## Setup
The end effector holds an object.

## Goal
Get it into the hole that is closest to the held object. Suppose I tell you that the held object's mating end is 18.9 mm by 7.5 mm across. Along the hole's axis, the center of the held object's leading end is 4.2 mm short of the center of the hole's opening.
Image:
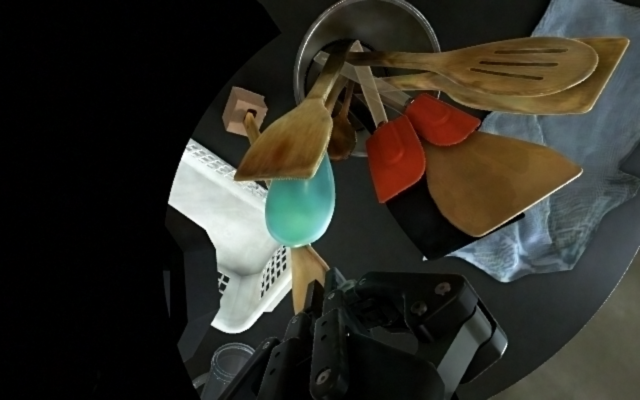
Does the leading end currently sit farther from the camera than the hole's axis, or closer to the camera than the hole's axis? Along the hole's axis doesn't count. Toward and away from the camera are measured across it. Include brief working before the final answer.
Leading end at [247, 118], hole at [249, 117]
Gap along the axis ≈ 4.2 mm
Pushed straight in, it lands at [246, 116]
Its miss has a component of 1.8 px closer to the camera
Scale that way ≈ 0.72 px/mm
Offset = 1.8 / 0.72 = 2.5 mm
Answer: Closer
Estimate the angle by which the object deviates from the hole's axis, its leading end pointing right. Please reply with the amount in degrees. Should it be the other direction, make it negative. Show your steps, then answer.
Leading end at [247, 118]
50 mm back along its center line: [256, 141]
If it were straight, that would be at [256, 140]
The difference has a component of 0.4 px left
At about 0.88 px/mm, that's 0.4 / 0.88 = 0.5 mm
Its rear end leans asin(0.5 / 50) = 1° that way, so its leading end points right
Answer: 1
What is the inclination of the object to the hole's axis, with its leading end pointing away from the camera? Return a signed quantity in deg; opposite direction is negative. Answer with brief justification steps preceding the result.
If it were straight, the object would be seen about 31° from end-on
It's seen about 32° from end-on
Its rear end leans 32 - 31 = 1° farther from the camera, so its leading end points closer to the camera
Answer: -1
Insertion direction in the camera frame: [-0.36, -0.68, 0.64]
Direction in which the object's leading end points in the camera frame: [-0.35, -0.70, 0.62]
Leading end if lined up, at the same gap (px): [250, 119]
